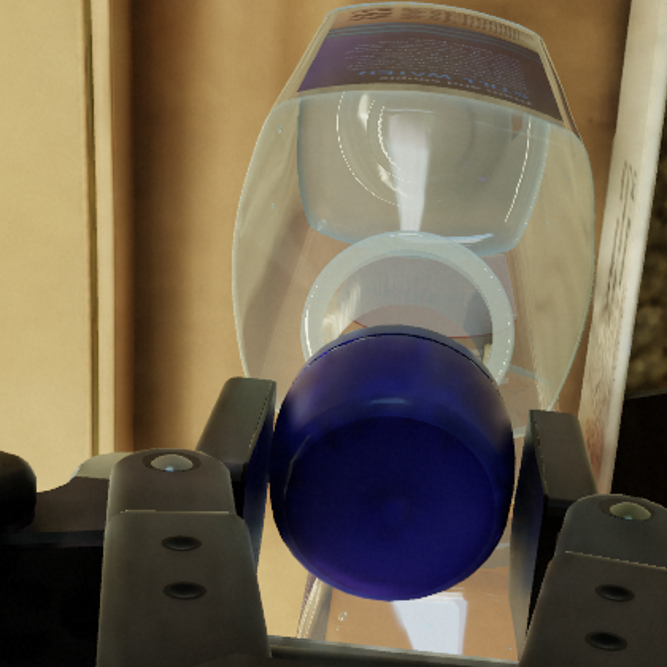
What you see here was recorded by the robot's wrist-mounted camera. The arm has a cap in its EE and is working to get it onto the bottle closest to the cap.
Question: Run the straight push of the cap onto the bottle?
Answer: No. Tilt the cap's rear end 4° to the near side, pivoting on its leading end. Then push it straight on.
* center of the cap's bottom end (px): (395, 423)
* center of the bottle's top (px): (404, 379)
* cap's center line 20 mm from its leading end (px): (390, 500)
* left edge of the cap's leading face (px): (282, 415)
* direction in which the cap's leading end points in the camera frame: [0.02, -0.46, 0.89]
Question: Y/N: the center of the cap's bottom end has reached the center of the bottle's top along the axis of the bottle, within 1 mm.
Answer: no
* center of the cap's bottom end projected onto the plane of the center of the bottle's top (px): (398, 383)
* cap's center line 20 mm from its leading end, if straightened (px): (389, 490)
